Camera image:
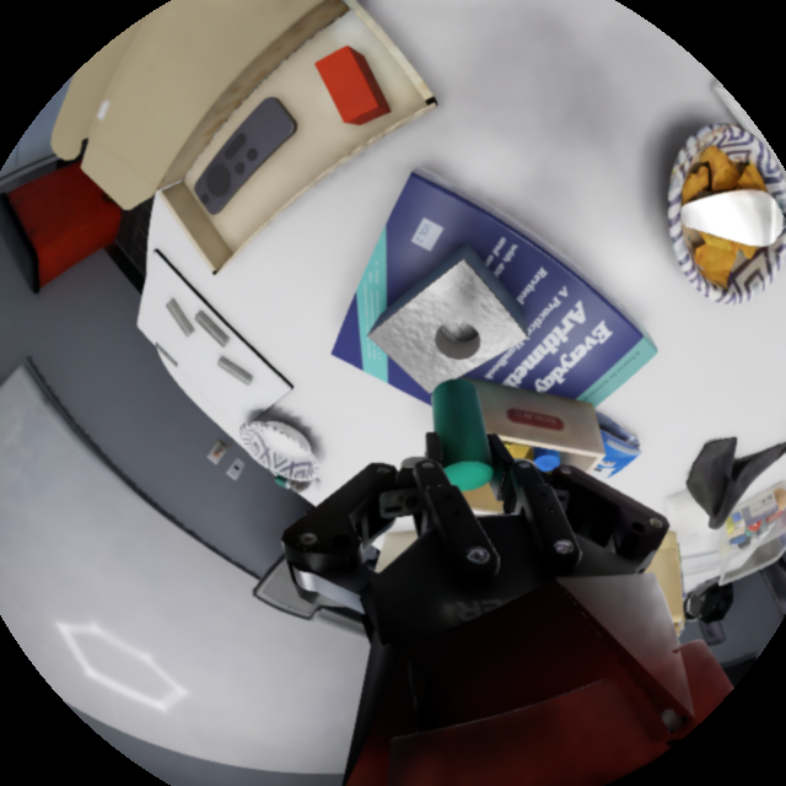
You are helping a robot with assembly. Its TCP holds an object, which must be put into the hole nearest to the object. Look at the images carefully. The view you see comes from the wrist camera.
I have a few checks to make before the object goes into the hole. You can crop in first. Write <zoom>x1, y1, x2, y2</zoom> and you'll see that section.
<zoom>340, 290, 590, 540</zoom>
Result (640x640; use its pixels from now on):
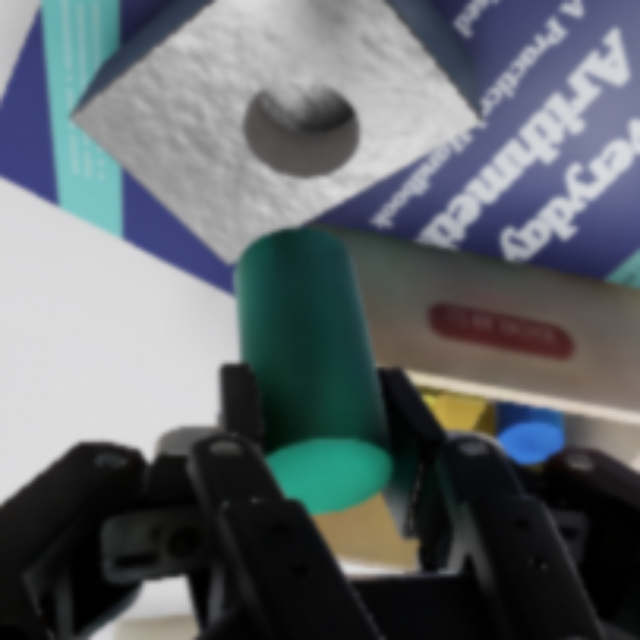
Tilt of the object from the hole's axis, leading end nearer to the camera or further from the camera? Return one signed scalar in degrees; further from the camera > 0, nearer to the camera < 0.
+1
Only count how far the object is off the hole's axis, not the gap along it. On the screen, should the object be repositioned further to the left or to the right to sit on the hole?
It should be repositioned further to the left.
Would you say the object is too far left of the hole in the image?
No
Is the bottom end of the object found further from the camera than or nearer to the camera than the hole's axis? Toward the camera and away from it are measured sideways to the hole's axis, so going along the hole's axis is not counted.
Further
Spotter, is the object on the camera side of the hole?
No
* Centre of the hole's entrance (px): (301, 130)
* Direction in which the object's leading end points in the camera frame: [0.04, -0.68, 0.73]
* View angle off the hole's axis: 33°
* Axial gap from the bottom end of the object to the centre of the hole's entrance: 37.3 mm
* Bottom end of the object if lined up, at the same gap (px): (284, 216)
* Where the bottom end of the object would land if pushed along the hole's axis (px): (309, 182)
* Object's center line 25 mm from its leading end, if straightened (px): (279, 345)
